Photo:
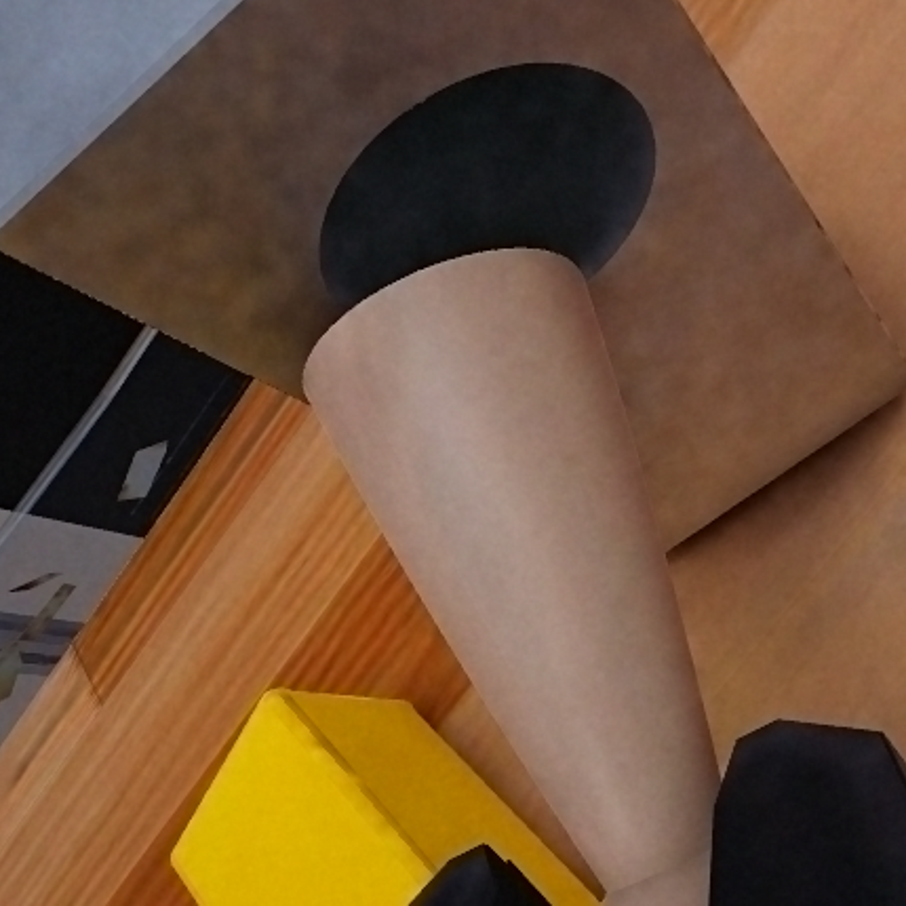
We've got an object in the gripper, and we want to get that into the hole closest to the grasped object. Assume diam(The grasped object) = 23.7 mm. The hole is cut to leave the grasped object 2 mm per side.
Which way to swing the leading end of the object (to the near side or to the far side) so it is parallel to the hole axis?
Far side

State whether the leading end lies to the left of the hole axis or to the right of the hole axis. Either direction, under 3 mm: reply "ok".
Left

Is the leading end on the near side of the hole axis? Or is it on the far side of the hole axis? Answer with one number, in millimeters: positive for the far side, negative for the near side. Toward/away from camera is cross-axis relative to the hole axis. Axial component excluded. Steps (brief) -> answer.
Leading end at x=446, y=339, hole at x=493, y=218
Gap along the axis ≈ 4.0 mm
Pushed straight in, it lands at x=429, y=304
Its miss has a component of 45.0 px to the far side
Scale that way ≈ 8.22 px/mm
Offset = 45.0 / 8.22 = 5.5 mm
Answer: 5.5

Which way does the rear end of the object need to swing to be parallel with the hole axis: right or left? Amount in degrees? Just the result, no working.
Right, 4°
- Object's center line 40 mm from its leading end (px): x=661, y=841
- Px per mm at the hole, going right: 13.0
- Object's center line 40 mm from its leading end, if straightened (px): x=683, y=817
